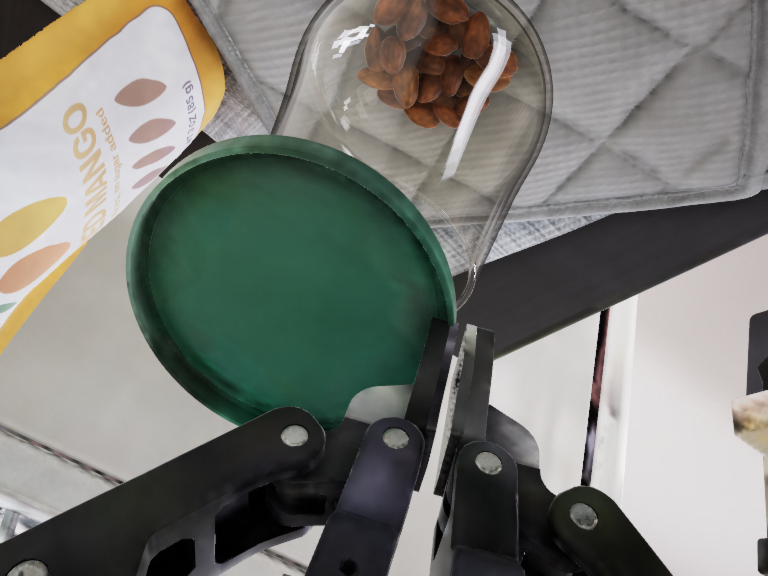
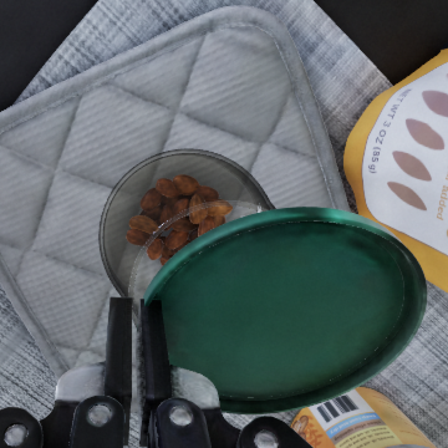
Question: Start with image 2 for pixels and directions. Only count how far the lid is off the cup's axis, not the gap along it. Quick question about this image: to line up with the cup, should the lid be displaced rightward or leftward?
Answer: It should be displaced leftward.

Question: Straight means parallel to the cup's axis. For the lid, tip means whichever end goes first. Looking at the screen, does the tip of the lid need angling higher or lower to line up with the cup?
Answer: Lower

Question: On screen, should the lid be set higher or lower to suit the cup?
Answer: higher

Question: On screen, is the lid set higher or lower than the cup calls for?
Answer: lower

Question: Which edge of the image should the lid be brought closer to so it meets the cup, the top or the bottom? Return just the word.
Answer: top

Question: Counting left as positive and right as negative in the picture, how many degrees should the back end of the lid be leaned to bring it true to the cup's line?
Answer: -2.5°

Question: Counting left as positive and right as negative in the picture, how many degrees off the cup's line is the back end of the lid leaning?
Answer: 2.5°
